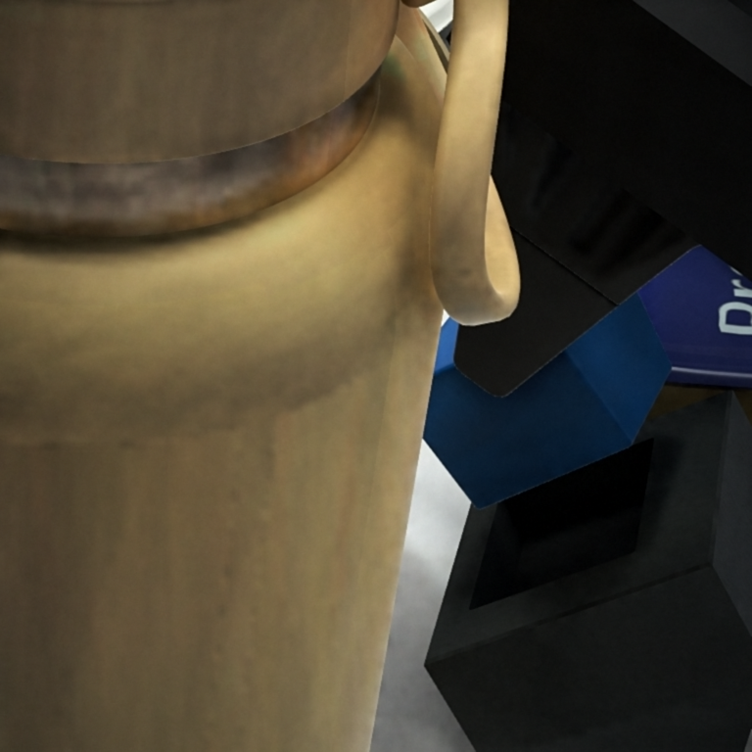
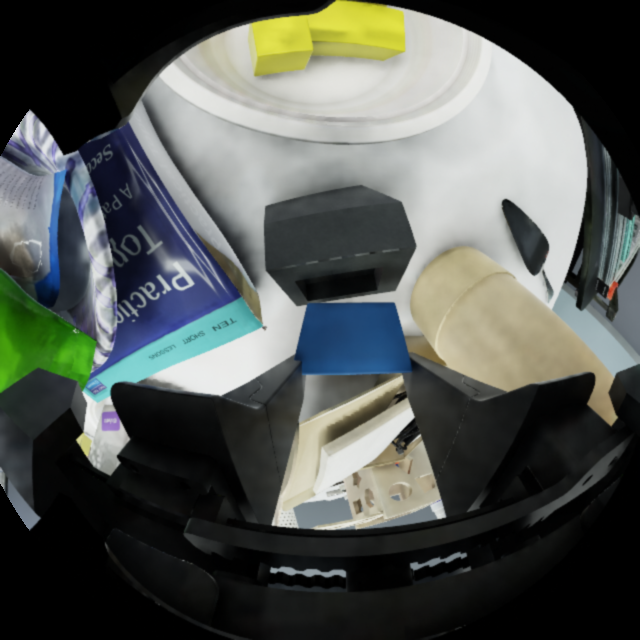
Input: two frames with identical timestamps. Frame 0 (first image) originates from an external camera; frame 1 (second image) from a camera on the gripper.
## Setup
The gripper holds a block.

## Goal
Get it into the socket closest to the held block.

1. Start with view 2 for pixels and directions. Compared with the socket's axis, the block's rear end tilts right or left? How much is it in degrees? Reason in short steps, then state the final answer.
Leading end at [349, 309]
20 mm back along its center line: [349, 352]
If it were straight, that would be at [355, 352]
The difference has a component of 5.8 px left
At about 2.2 px/mm, that's 5.8 / 2.2 = 2.6 mm
Its rear end leans asin(2.6 / 20) = 7° that way, so its leading end points right
Answer: 7 deg left

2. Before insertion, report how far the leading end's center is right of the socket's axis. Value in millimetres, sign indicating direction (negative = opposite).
2.1

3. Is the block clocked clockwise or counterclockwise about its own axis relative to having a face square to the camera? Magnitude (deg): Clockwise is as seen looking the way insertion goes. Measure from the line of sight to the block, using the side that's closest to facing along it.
4 deg clockwise

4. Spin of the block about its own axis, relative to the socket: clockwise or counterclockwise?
clockwise

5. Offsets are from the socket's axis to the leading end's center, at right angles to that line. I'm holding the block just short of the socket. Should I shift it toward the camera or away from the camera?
I should shift it away from the camera.

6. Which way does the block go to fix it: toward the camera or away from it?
Away from the camera, 11.2 mm.

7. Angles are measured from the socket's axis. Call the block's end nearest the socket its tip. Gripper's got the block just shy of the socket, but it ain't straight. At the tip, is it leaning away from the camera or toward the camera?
Toward
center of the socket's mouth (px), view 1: [563, 521]
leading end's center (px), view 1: [577, 439]
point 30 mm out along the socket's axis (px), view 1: [491, 394]
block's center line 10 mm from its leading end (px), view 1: [551, 393]
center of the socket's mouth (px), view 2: [341, 286]
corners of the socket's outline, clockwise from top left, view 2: [294, 281], [383, 266], [377, 290], [307, 301]
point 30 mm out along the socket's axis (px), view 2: [349, 342]
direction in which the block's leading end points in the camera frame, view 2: [0.00, -0.99, 0.14]
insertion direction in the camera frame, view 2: [-0.13, -0.97, 0.22]
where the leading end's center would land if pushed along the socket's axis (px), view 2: [343, 277]
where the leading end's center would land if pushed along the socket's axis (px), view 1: [615, 507]
